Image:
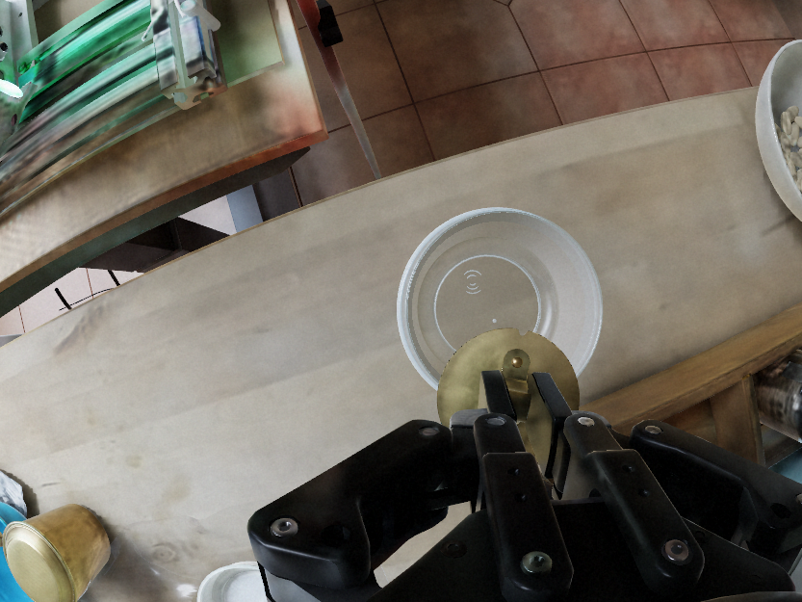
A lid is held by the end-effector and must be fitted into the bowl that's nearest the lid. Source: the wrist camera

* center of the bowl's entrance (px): (507, 310)
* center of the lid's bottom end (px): (508, 399)
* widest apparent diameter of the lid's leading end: 142 px
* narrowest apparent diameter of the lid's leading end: 139 px
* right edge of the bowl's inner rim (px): (600, 310)
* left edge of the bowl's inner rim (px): (407, 310)
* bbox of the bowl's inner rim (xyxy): [408, 213, 599, 407]
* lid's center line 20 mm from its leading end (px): (512, 404)
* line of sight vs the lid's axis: 7 degrees
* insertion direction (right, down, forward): [0.01, -0.04, 1.00]
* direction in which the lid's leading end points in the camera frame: [0.11, 0.06, 0.99]
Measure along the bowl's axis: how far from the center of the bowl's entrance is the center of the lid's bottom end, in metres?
Hard to tell when looking along the axis: roughly 0.0000 to 0.0200 m. A side view would settle it.
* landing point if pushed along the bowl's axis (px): (506, 396)
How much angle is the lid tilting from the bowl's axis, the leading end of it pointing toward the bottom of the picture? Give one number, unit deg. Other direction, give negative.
6
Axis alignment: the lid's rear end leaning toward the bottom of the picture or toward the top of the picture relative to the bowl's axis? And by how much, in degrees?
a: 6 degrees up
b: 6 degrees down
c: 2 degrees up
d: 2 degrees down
a
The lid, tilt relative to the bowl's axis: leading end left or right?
right
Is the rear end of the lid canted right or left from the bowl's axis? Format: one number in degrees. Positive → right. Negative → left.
-6
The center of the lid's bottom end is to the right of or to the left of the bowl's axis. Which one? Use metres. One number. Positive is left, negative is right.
-0.0003
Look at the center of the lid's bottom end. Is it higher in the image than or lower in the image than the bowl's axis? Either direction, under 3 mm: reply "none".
lower
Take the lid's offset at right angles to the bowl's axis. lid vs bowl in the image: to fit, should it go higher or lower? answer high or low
high
